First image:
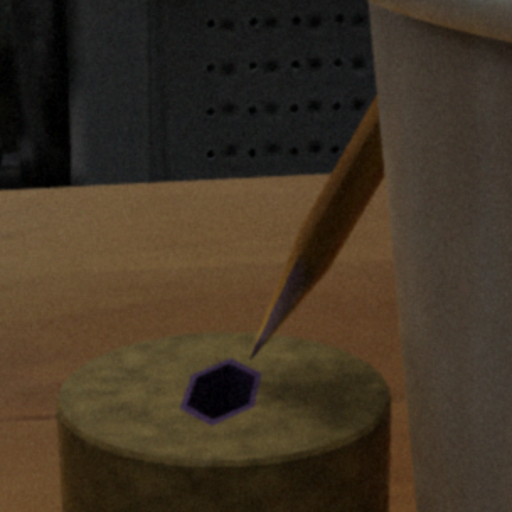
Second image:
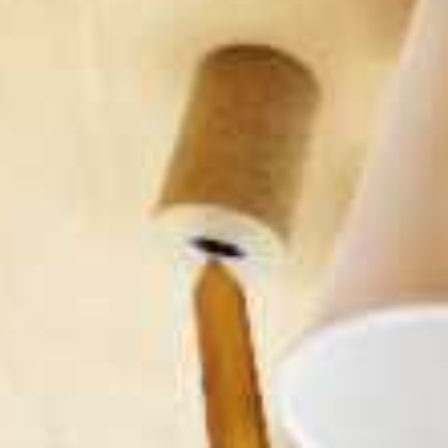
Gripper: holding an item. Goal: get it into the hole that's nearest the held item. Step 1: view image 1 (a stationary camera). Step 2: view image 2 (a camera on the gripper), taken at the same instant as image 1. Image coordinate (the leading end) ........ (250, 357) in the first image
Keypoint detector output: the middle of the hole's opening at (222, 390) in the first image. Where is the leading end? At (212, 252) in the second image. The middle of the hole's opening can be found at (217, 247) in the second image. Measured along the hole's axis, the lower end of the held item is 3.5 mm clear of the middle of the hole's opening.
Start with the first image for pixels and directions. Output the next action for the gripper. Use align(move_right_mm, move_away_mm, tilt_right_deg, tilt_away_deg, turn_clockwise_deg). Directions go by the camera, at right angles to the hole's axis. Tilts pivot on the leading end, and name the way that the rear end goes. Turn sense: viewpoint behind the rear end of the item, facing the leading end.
align(-3.0, -0.5, -25, 17, 0)
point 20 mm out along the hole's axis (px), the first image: (218, 208)
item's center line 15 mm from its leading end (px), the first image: (313, 250)
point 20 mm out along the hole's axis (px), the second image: (199, 317)
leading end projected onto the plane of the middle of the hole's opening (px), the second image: (215, 240)
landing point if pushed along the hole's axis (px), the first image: (250, 388)
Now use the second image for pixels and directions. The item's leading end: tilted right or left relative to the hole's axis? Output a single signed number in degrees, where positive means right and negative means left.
-12
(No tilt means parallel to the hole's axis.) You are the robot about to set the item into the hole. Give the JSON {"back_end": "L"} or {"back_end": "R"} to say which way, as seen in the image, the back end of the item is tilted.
{"back_end": "R"}
